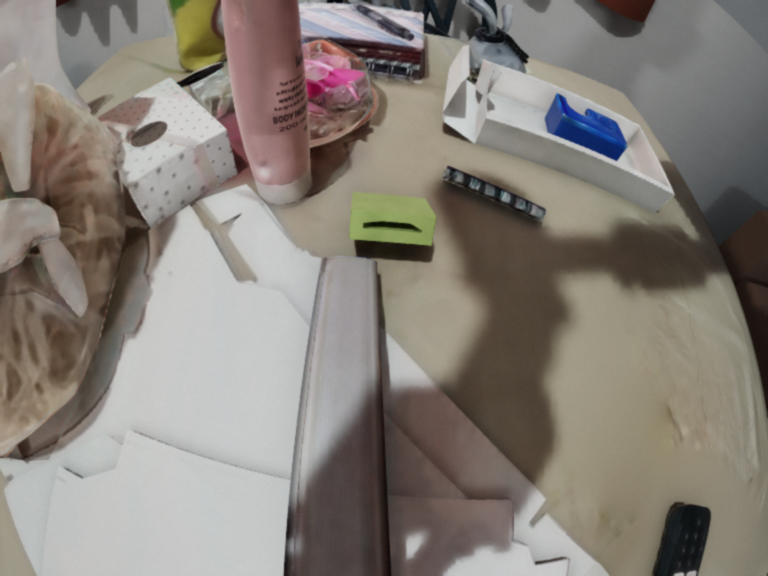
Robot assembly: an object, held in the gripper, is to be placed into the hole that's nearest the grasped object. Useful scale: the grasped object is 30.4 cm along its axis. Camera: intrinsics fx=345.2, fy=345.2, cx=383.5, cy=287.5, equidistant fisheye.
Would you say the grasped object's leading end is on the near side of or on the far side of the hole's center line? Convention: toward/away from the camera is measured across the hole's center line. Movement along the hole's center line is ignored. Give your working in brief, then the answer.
Leading end at (349, 258), hole at (393, 226)
Gap along the axis ≈ 3.6 mm
Pushed straight in, it lands at (349, 256)
Its miss has a component of 27.0 px to the far side
Scale that way ≈ 1.65 px/mm
Offset = 27.0 / 1.65 = 16.4 mm
Answer: Far side

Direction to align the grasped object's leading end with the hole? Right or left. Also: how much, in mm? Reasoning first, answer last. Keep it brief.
Leading end at (349, 258), hole at (393, 226)
Gap along the axis ≈ 3.6 mm
Pushed straight in, it lands at (349, 256)
Its miss has a component of 45.4 px left
Scale that way ≈ 1.8 px/mm
Offset = 45.4 / 1.8 = 25.2 mm
Answer: Right, 25.2 mm

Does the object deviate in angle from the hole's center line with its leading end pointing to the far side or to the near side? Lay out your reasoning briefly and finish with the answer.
Leading end at (349, 258)
50 mm back along its center line: (345, 323)
If it were straight, that would be at (346, 309)
The difference has a component of 14.8 px to the far side
At about 1.87 px/mm, that's 14.8 / 1.87 = 7.9 mm
Its rear end leans asin(7.9 / 50) = 9° that way, so its leading end points to the near side
Answer: Near side

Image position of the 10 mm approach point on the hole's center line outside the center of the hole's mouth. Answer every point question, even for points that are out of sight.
(394, 232)

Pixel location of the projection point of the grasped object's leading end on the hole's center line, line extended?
(393, 228)
